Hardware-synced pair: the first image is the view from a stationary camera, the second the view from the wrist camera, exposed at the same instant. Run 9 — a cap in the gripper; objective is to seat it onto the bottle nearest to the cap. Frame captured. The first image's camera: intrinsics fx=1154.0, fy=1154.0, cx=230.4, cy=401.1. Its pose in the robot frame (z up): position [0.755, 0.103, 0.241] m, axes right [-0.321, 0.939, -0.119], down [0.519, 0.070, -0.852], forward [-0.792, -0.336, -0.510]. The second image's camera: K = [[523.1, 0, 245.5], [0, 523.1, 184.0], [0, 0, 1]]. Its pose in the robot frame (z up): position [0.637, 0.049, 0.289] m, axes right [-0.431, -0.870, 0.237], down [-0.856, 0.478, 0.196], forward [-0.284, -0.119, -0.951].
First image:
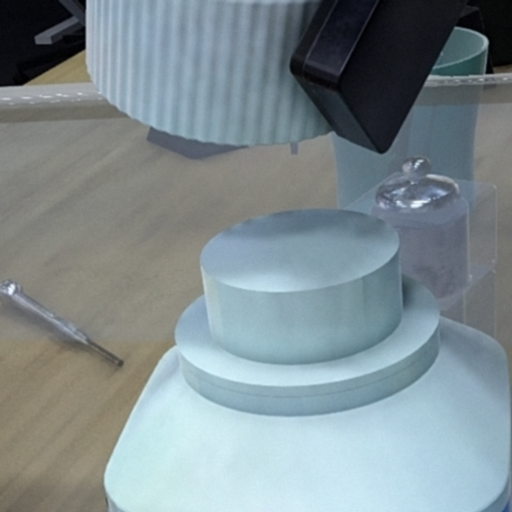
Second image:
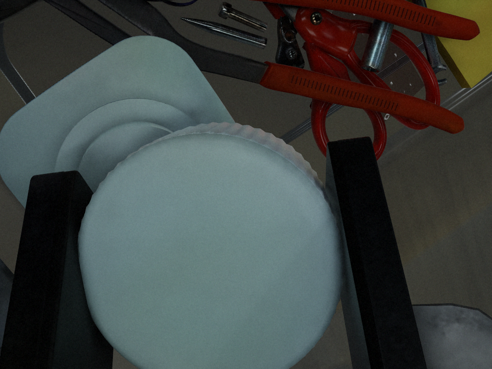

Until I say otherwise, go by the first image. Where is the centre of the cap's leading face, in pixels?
(232, 67)
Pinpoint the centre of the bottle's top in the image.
(298, 247)
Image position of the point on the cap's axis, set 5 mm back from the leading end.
(235, 34)
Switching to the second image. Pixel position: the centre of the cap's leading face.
(222, 232)
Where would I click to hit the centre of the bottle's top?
(141, 190)
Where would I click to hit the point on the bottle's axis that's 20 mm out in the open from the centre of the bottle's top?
(147, 212)
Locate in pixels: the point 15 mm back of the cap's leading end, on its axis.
(211, 258)
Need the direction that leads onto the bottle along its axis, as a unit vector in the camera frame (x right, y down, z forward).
[-0.24, -0.20, 0.95]
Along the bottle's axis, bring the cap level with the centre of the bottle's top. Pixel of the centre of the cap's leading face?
(203, 204)
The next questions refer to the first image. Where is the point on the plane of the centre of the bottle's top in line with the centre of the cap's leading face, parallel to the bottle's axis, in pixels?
(250, 219)
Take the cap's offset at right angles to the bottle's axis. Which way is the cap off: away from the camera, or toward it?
away
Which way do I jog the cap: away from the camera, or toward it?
toward
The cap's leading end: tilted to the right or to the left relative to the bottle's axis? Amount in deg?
11° left
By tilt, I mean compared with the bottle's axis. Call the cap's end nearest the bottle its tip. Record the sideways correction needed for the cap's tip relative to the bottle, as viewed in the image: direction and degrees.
Right, 11°
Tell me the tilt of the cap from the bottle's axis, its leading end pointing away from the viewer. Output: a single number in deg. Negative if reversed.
14
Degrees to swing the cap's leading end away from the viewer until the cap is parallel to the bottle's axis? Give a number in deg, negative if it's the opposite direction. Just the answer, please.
-14
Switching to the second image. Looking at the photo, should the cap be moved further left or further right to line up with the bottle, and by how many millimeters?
Further left, 13.4 mm
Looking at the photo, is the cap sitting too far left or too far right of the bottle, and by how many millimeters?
Too far right, 13.4 mm
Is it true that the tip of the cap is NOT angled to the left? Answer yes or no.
yes
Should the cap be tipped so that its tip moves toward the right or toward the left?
Its tip should move toward the left.
